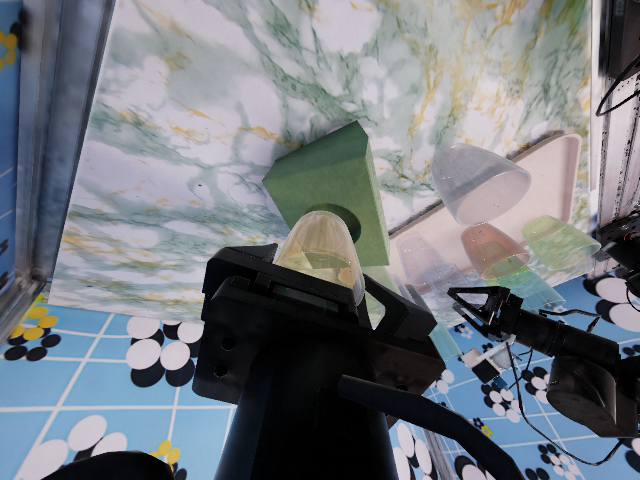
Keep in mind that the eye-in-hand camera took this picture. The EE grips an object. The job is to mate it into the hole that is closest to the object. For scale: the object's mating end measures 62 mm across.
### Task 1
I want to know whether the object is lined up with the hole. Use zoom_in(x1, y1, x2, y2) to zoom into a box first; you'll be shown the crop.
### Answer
zoom_in(240, 160, 380, 300)
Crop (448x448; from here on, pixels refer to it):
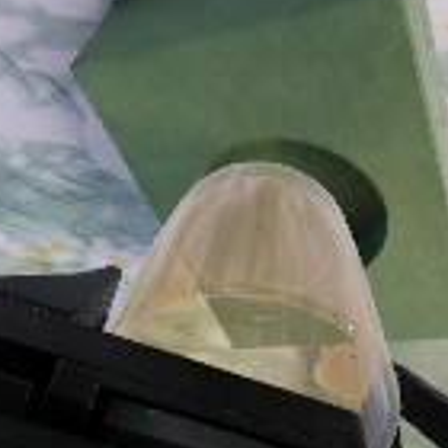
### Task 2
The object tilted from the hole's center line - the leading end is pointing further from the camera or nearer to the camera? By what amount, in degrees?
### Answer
14° further
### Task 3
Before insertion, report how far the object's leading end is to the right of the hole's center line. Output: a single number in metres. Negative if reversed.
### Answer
-0.0075
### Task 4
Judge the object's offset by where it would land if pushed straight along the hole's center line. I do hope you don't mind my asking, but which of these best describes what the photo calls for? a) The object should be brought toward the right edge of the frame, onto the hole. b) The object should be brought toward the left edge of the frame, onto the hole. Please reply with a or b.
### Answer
a
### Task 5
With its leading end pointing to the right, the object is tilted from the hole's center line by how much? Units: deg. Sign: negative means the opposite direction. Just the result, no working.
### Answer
-6
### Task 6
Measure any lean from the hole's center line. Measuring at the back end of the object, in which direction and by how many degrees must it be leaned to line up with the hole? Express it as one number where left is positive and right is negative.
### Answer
+6°
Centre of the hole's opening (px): (288, 219)
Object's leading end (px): (259, 235)
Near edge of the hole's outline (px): (310, 143)
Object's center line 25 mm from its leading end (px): (255, 280)
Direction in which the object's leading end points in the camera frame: [0.06, -0.56, 0.82]
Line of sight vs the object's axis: 33°
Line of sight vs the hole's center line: 44°
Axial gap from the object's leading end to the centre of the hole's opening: 0.0097 m
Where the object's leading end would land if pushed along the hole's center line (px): (265, 215)
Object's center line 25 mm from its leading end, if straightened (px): (243, 292)
